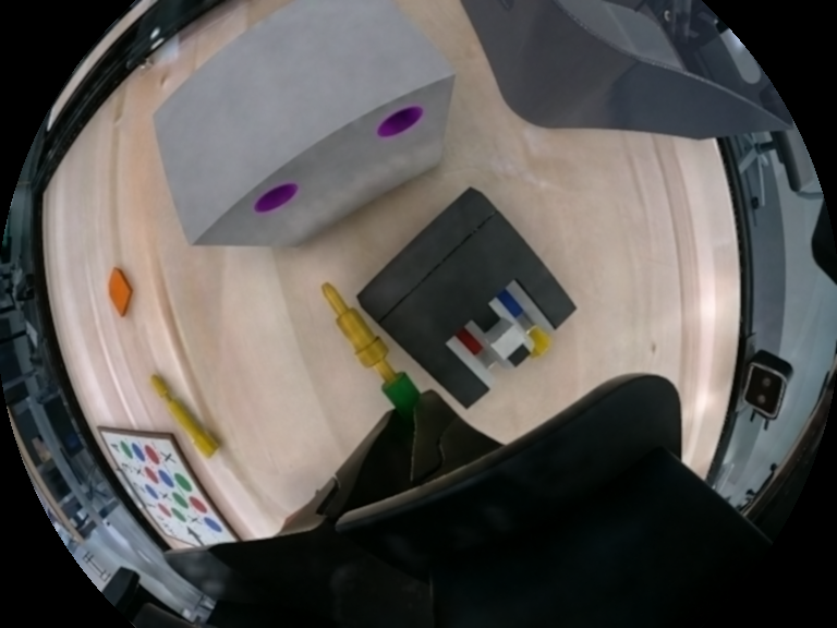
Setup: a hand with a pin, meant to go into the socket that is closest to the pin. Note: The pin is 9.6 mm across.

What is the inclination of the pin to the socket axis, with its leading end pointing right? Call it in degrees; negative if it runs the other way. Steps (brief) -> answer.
Leading end at (324, 283)
30 mm back along its center line: (381, 364)
If it were straight, that would be at (374, 368)
The difference has a component of 7.5 px right
At about 3.23 px/mm, that's 7.5 / 3.23 = 2.3 mm
Its tail end leans asin(2.3 / 30) = 4° that way, so its leading end points left
Final answer: -4
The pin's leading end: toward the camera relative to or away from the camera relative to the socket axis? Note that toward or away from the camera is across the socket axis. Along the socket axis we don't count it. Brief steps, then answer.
Leading end at (324, 283), socket at (276, 198)
Gap along the axis ≈ 28.6 mm
Pushed straight in, it lands at (282, 204)
Its miss has a component of 8.6 px away from the camera
Scale that way ≈ 1.27 px/mm
Offset = 8.6 / 1.27 = 6.8 mm
Final answer: away
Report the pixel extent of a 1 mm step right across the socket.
3.5
